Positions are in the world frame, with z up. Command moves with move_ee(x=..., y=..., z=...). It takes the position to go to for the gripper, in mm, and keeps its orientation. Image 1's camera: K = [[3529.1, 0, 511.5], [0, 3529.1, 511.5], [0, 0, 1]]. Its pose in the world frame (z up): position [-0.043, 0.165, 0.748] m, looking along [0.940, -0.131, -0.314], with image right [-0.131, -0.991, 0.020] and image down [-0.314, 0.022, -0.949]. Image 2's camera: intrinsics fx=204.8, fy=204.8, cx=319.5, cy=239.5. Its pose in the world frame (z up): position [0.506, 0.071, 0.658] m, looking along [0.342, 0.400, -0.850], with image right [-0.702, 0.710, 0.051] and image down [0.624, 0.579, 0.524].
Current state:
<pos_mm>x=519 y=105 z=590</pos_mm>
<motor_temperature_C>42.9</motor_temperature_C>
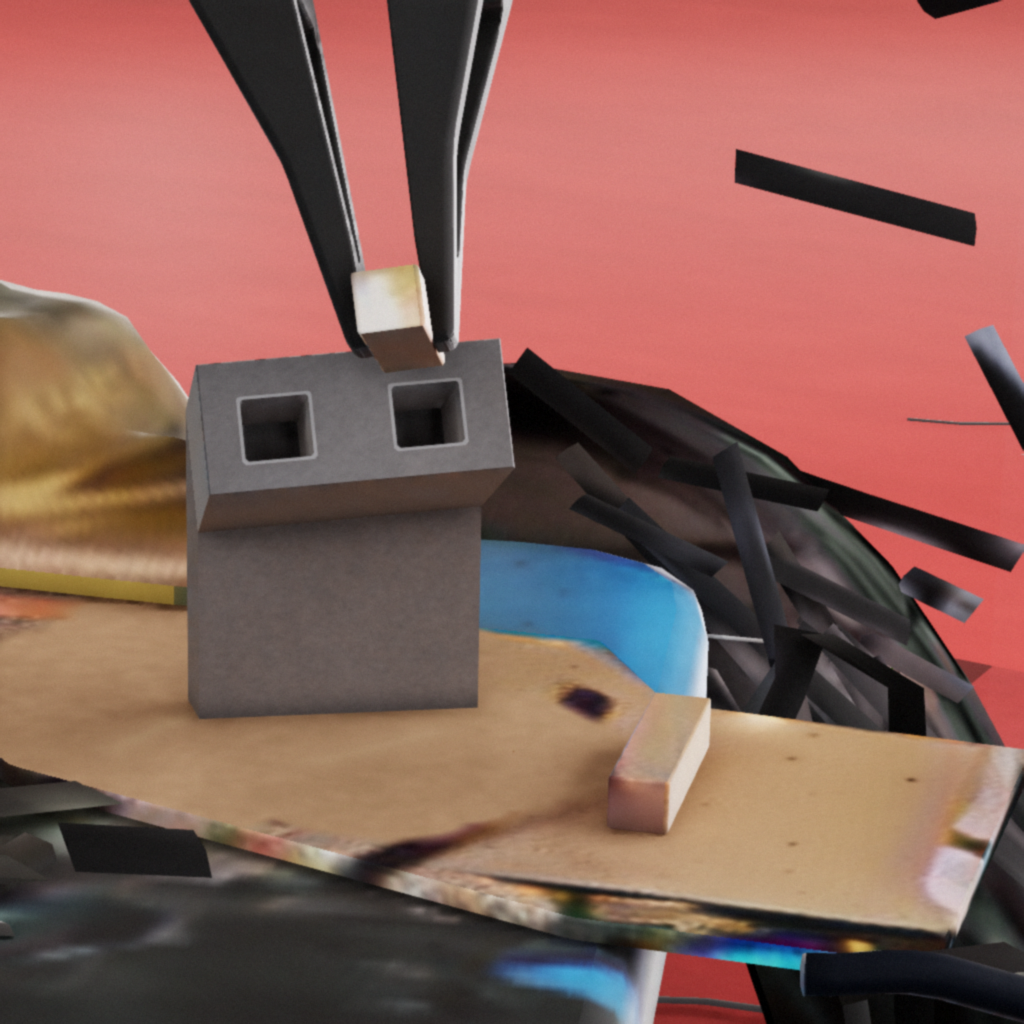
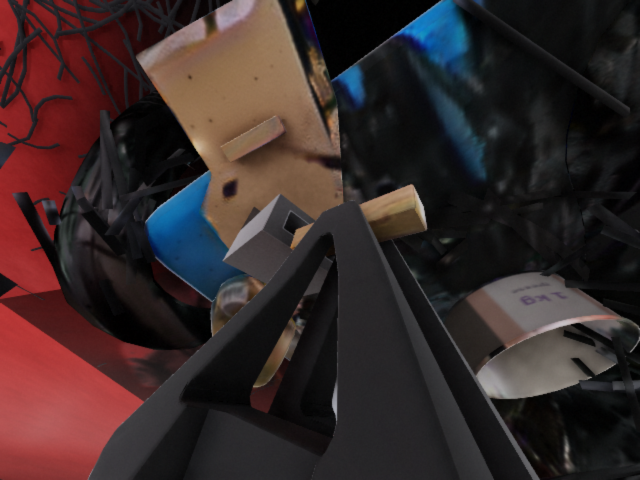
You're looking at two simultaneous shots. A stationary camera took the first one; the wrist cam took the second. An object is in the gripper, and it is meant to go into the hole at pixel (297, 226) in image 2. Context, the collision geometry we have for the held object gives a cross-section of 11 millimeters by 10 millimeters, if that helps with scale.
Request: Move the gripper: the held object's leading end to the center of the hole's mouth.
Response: move_ee(x=519, y=102, z=577)
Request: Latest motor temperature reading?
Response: 42.9 C
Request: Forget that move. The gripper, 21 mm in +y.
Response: move_ee(x=519, y=126, z=590)
